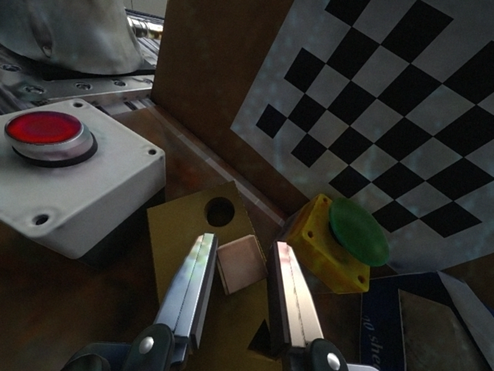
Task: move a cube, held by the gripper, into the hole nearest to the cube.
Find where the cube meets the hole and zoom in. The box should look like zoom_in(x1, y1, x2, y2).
zoom_in(190, 200, 310, 320)
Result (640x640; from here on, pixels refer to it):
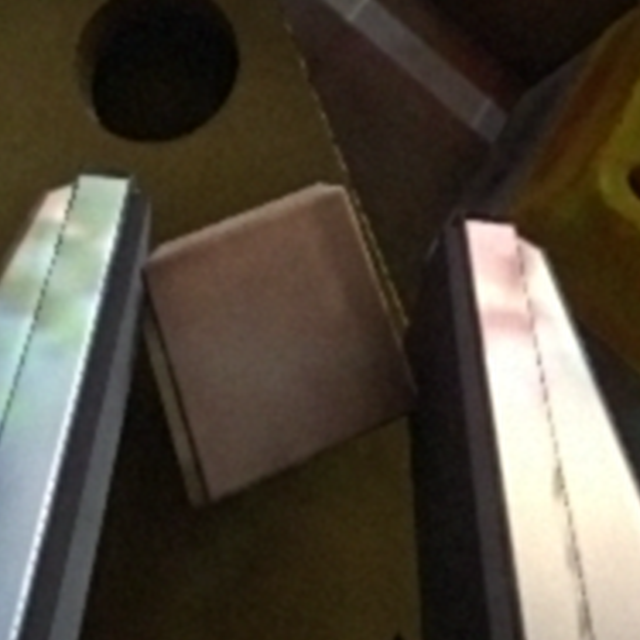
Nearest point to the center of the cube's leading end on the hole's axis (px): (252, 362)

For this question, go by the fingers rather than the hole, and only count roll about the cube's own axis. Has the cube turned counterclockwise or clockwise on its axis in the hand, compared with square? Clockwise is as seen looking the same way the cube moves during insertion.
Counterclockwise
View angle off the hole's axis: 2.5°

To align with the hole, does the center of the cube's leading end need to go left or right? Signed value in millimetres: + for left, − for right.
1.7

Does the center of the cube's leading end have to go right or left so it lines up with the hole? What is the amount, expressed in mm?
Left, 1.7 mm
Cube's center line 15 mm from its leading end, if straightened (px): (267, 299)

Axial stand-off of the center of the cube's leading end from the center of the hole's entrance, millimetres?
Can't tell exactly when looking along the axis: roughly 0 to 9 mm. A side view would help.
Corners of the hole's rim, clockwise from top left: (134, 300), (308, 228), (379, 422), (192, 510)
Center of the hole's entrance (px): (254, 360)
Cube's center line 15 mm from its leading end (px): (276, 328)
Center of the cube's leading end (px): (269, 303)

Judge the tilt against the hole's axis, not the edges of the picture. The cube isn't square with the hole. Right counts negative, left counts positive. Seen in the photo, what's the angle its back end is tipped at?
-3.6°
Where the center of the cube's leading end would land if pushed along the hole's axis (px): (269, 304)

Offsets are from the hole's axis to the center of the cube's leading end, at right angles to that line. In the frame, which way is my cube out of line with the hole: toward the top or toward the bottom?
top

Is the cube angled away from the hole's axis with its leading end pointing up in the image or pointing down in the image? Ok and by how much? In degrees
Up, 9.2°

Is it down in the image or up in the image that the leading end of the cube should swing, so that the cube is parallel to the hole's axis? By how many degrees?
Down, 9.2°
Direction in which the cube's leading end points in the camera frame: [-0.09, 0.28, 0.96]
